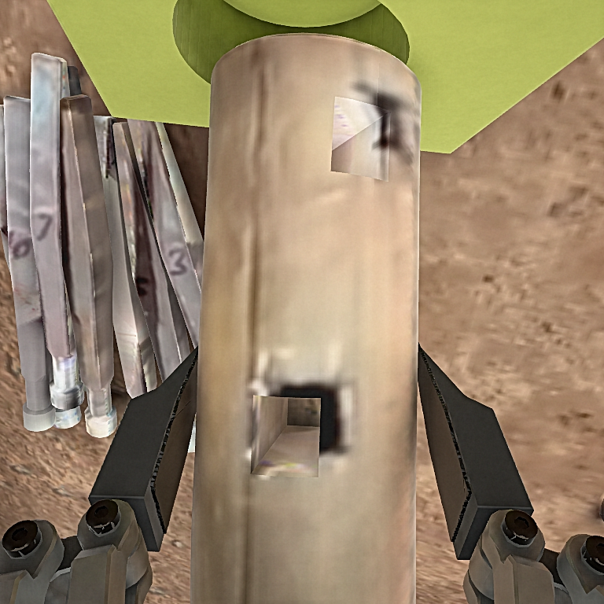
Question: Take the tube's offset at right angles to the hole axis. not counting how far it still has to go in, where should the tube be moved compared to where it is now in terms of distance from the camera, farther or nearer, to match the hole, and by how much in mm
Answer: nearer, 14.1 mm
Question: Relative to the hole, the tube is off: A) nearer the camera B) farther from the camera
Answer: B
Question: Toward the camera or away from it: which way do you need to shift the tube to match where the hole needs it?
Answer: Toward
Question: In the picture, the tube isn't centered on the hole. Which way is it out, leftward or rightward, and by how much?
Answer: Rightward, 7.8 mm
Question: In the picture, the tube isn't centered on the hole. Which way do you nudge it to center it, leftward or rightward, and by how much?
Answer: Leftward, 7.8 mm
